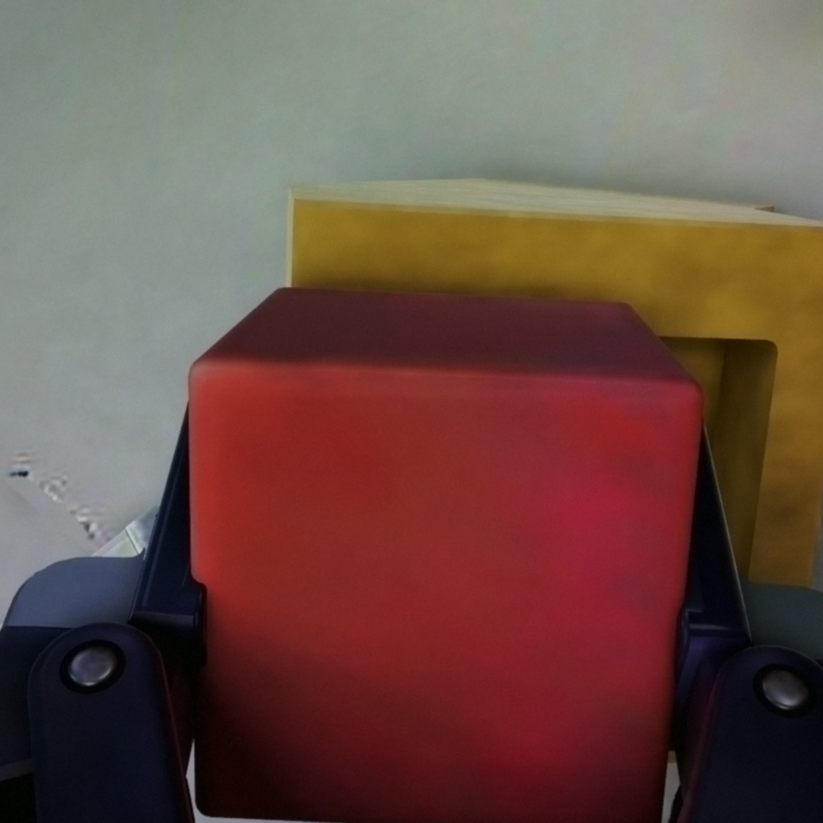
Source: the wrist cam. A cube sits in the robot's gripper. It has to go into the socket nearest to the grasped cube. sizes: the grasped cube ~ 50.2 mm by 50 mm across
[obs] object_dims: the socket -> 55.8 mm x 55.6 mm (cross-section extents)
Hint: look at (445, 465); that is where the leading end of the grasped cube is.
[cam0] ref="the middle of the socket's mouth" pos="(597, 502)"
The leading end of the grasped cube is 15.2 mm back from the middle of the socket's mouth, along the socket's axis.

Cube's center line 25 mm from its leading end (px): (441, 526)
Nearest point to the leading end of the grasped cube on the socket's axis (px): (626, 535)
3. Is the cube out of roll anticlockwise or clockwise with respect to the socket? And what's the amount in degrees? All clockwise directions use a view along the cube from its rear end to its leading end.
1° anticlockwise
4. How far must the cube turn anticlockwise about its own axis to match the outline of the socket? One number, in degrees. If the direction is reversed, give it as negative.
-1
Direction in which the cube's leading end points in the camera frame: [0.01, -0.25, 0.97]
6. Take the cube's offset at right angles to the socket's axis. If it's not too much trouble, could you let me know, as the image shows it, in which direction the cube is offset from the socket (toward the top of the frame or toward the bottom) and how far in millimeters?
Toward the top of the frame, 12.4 mm
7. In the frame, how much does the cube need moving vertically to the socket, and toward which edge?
12.4 mm, toward the bottom edge
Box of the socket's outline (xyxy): [419, 328, 779, 662]
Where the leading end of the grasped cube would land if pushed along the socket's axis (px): (431, 436)
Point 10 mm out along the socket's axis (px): (616, 524)
